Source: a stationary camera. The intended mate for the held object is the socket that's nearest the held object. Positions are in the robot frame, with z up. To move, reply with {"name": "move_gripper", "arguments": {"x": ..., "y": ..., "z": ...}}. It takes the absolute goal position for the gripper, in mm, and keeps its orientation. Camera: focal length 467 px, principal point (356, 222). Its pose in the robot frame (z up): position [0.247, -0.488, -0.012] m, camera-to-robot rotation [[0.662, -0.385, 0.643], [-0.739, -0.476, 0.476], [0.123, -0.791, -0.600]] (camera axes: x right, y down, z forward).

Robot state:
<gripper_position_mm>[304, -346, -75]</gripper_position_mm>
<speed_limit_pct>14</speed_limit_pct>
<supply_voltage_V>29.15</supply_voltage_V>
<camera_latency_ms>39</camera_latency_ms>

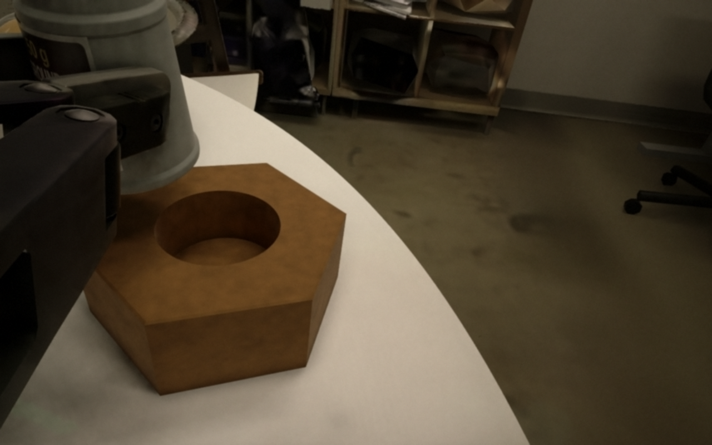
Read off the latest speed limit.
14%
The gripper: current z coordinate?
-75 mm
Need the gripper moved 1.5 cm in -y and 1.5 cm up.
{"name": "move_gripper", "arguments": {"x": 304, "y": -361, "z": -60}}
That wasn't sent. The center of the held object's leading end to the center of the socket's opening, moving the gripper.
{"name": "move_gripper", "arguments": {"x": 320, "y": -370, "z": -99}}
